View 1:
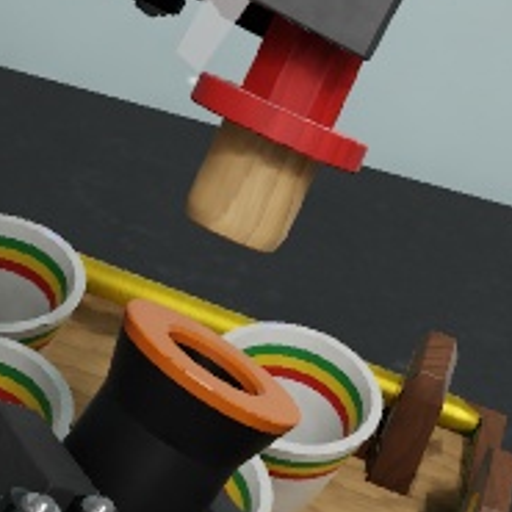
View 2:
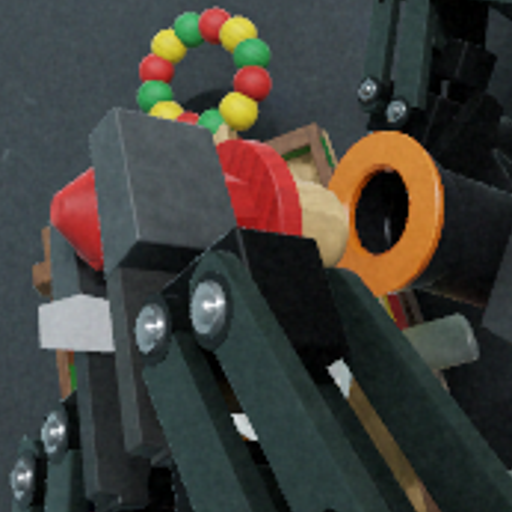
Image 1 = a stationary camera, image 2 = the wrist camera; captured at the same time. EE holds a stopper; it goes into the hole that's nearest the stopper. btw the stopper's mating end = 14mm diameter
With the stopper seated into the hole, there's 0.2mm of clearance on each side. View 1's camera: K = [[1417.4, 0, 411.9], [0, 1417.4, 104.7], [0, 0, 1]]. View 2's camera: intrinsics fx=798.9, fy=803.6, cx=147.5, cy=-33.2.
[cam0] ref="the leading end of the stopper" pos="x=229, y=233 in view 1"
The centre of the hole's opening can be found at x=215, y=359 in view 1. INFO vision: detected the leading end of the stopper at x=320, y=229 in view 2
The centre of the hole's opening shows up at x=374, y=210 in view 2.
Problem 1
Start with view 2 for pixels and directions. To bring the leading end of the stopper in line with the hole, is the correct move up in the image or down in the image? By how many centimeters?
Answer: Up, 0.56 cm
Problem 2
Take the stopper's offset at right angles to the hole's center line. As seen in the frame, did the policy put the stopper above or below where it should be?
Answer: Below
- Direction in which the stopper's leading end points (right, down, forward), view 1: [-0.42, 0.91, -0.01]
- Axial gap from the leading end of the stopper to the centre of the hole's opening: 1.50 cm
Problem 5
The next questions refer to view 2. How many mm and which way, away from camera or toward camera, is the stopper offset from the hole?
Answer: 6.1 mm toward the camera.
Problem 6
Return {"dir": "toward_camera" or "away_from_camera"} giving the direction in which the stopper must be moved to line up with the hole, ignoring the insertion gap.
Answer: {"dir": "away_from_camera"}
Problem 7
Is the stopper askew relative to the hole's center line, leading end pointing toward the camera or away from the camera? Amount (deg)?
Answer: Away, 5°
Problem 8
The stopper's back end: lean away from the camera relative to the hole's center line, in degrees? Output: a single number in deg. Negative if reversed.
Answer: -5
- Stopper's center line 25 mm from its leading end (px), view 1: x=308, y=59
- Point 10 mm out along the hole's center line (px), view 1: x=259, y=297
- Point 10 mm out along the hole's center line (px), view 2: x=329, y=195
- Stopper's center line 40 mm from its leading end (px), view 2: x=93, y=212
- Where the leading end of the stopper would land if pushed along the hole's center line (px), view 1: x=163, y=327
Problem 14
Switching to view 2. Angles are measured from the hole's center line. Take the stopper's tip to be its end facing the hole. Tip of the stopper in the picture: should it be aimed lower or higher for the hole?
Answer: lower
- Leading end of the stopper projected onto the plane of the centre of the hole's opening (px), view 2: x=392, y=251
